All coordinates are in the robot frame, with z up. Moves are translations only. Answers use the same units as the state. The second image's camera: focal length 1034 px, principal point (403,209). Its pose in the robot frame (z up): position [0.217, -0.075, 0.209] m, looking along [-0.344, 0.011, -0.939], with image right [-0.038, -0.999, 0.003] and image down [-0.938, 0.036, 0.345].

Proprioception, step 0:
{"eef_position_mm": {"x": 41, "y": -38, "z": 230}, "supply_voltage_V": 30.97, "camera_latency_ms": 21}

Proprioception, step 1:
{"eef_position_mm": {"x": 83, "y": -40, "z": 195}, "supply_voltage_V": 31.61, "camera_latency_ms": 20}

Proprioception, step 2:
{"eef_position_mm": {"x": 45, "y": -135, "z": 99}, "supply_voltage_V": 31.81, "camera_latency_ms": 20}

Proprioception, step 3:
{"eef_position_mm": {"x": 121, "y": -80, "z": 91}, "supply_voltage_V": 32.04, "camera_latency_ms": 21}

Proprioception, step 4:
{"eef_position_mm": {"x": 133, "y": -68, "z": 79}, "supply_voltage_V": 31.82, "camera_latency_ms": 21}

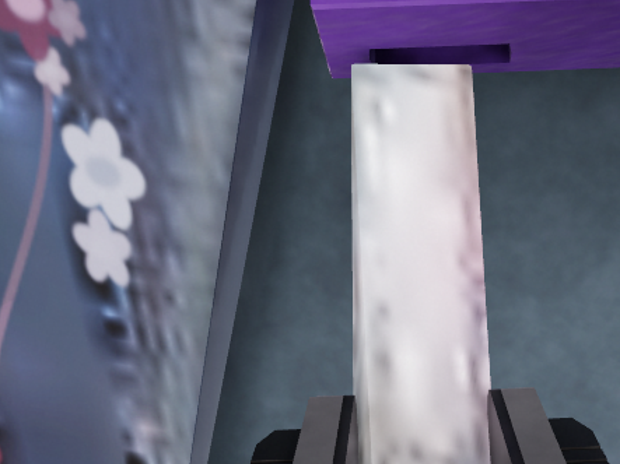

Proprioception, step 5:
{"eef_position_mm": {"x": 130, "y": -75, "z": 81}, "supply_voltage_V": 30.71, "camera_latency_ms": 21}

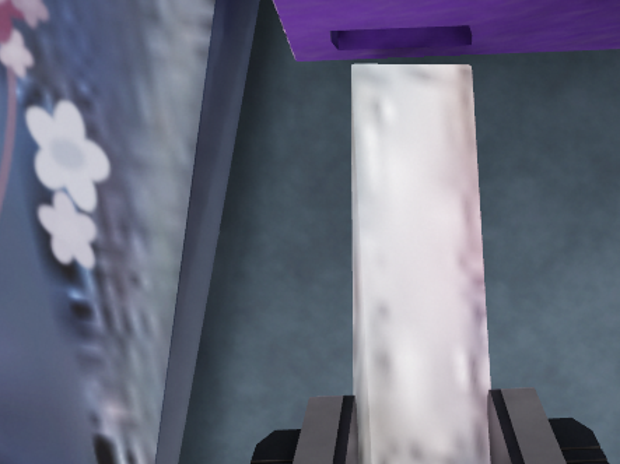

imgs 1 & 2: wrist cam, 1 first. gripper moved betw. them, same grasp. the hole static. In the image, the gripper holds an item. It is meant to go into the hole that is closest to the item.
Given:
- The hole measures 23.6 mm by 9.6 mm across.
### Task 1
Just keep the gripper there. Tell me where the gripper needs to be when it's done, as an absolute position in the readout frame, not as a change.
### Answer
{"x": 130, "y": -75, "z": 81}

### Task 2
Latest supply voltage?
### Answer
30.71 V

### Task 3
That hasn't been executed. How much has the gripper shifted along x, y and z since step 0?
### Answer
{"x": 89, "y": -37, "z": -149}
